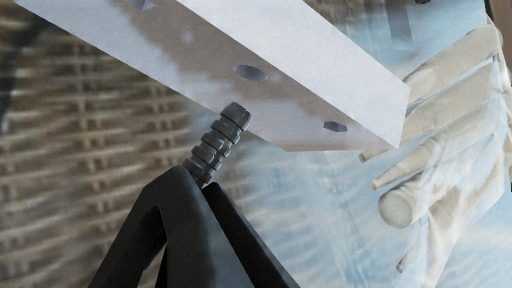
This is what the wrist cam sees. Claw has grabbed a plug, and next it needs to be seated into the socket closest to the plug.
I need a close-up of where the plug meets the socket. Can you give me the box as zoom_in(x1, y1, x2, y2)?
zoom_in(150, 50, 350, 250)
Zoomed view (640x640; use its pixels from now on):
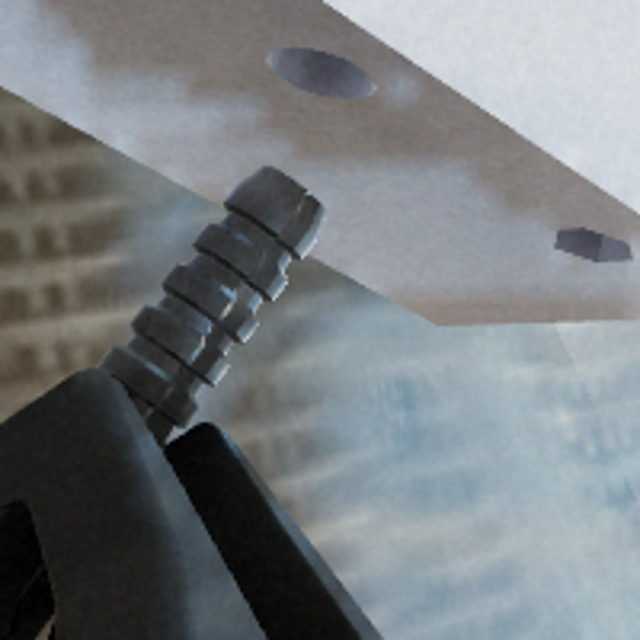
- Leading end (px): (296, 186)
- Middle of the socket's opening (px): (321, 74)
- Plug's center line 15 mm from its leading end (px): (198, 319)
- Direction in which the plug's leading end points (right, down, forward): [0.58, -0.80, 0.14]
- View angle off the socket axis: 68 degrees
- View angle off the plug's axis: 80 degrees
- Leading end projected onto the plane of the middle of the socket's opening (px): (323, 87)
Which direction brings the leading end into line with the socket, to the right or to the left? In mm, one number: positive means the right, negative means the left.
-0.6
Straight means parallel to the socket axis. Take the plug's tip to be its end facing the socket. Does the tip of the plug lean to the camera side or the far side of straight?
It leans to the camera side, by 8°.
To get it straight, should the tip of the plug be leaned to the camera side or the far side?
Lean it 8° to the far side.
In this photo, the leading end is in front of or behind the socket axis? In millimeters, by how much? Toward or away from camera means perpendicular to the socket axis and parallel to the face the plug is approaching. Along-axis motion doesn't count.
Behind, 2.9 mm
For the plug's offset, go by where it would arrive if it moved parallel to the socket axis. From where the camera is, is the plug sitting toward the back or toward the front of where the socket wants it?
back
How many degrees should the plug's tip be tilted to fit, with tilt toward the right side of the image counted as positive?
-20°
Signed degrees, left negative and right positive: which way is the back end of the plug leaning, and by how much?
-20°
